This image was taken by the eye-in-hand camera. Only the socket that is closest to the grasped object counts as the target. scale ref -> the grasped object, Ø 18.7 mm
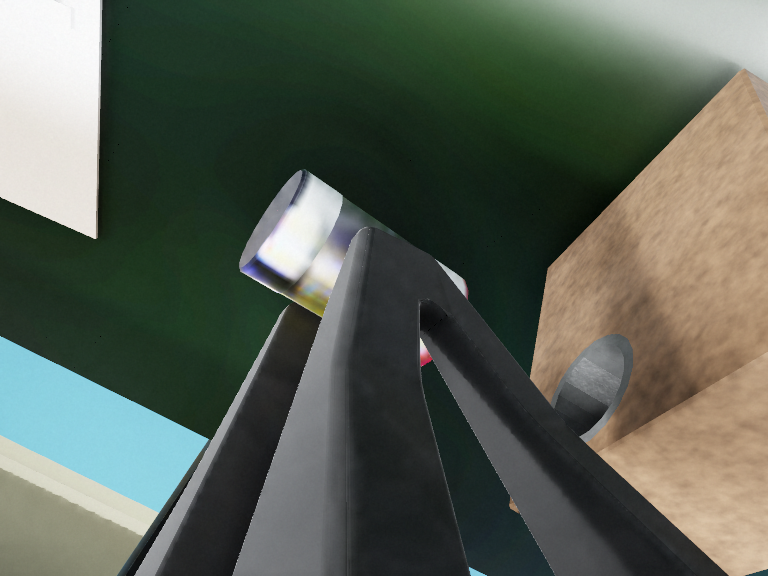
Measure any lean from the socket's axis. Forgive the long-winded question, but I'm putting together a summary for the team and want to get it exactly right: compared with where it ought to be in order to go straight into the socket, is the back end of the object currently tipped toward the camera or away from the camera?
Toward
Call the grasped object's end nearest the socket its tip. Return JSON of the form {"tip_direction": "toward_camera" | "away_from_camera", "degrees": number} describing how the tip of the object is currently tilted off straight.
{"tip_direction": "away_from_camera", "degrees": 18}
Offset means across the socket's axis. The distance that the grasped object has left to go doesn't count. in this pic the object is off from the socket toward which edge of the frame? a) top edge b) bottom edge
b
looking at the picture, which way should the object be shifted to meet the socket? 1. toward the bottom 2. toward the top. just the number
2
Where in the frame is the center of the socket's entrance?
(586, 390)
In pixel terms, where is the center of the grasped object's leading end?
(433, 321)
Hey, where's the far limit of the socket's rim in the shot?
(566, 379)
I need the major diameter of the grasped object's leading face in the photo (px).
105 px
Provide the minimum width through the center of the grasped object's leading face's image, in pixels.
49 px
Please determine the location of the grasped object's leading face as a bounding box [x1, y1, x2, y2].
[399, 276, 470, 369]
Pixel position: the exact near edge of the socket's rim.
(611, 404)
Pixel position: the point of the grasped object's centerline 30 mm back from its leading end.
(290, 231)
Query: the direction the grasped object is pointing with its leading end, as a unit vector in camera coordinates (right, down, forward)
[0.78, 0.50, 0.37]
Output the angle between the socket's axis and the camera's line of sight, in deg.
64°
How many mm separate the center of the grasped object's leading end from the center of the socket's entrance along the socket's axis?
30.8 mm
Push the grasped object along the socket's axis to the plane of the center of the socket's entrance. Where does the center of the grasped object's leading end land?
(578, 406)
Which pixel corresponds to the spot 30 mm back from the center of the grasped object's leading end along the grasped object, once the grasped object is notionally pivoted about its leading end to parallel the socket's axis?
(286, 235)
